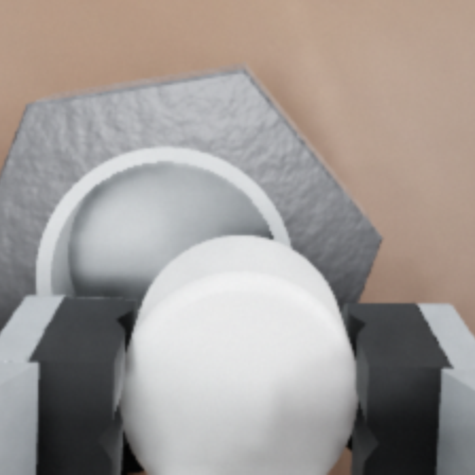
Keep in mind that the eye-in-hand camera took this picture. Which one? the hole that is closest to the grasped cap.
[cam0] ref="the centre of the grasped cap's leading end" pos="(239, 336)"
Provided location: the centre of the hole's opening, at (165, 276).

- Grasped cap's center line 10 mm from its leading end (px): (239, 377)
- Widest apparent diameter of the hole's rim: 230 px
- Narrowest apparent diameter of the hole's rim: 226 px
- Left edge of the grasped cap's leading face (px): (137, 321)
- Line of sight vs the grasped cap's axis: 28°
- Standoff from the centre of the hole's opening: 1.0 mm
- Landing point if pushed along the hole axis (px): (239, 333)
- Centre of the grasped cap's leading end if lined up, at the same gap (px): (164, 279)

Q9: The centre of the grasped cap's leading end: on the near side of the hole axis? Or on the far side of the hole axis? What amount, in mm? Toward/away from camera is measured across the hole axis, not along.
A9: Far side, 6.5 mm
